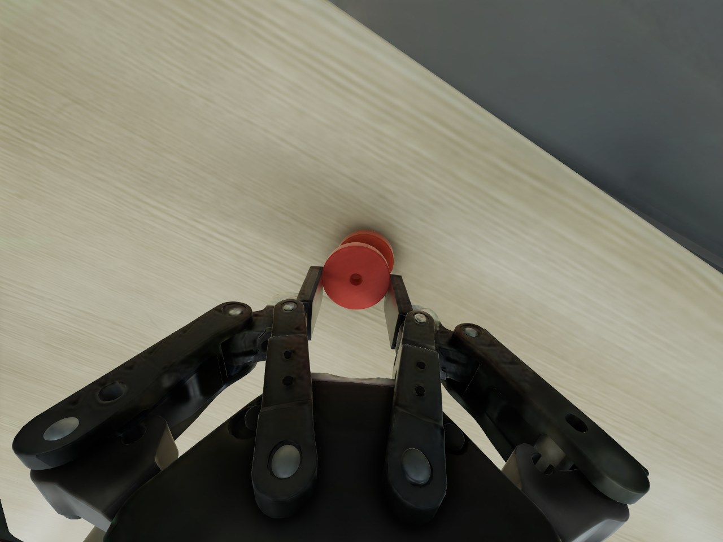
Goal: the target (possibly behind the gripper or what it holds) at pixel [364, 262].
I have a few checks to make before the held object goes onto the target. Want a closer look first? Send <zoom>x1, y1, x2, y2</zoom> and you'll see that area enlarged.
<zoom>310, 220, 430, 340</zoom>
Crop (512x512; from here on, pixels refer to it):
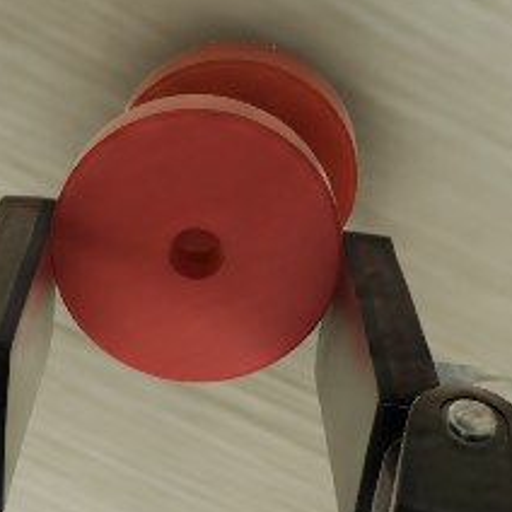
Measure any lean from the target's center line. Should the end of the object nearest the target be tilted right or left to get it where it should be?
right
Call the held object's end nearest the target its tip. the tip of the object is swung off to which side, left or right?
left
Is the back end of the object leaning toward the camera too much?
Yes
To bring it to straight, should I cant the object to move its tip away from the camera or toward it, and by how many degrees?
Tip toward the camera, 9.1°
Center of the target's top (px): (231, 181)
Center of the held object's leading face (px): (198, 228)
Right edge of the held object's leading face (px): (334, 248)
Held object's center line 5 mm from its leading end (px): (197, 240)
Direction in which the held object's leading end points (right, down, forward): [0.00, -0.31, 0.95]
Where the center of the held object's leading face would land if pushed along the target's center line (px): (207, 177)
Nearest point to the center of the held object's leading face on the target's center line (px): (224, 231)
